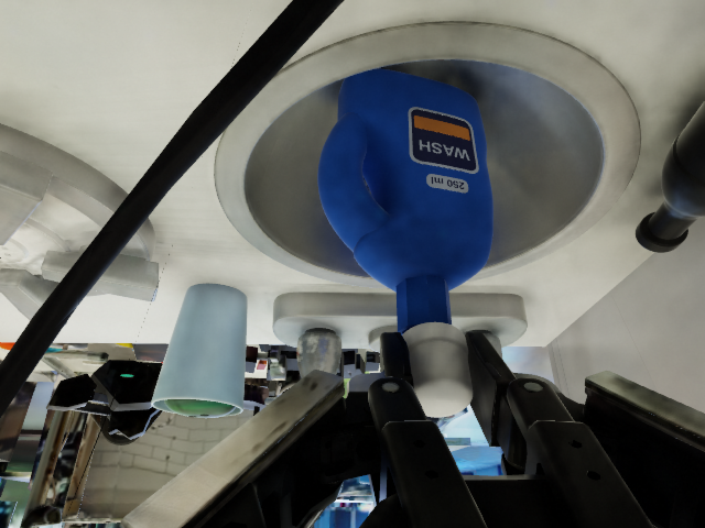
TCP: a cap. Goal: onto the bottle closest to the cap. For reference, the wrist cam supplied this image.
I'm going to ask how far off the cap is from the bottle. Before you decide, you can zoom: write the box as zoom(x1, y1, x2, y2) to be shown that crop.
zoom(360, 300, 510, 450)
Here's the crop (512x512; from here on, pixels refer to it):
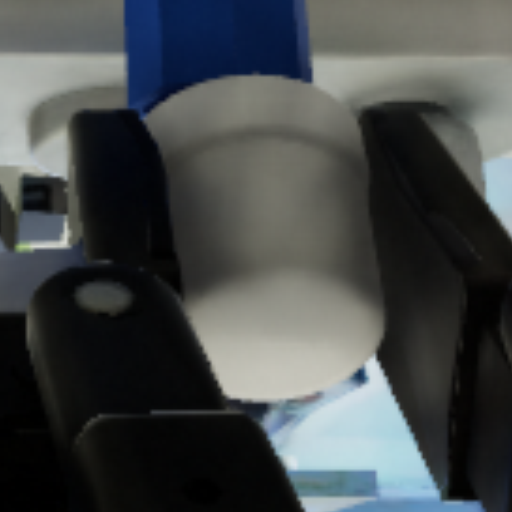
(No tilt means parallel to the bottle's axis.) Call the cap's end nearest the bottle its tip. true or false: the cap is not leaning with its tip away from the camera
false
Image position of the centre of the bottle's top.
(221, 111)
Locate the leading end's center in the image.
(243, 158)
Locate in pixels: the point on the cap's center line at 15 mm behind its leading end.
(262, 272)
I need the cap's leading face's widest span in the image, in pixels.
241
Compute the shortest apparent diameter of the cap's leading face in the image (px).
162
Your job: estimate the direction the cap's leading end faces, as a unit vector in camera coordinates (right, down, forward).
[0.01, -0.61, 0.79]
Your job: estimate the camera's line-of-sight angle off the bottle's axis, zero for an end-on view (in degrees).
69.9
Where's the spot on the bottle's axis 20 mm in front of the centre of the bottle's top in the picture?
(233, 297)
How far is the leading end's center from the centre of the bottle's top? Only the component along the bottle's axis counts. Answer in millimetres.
5 mm
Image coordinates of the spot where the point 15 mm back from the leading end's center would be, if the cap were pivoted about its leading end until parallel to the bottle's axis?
(253, 300)
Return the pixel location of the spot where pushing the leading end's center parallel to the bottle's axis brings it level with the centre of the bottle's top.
(239, 111)
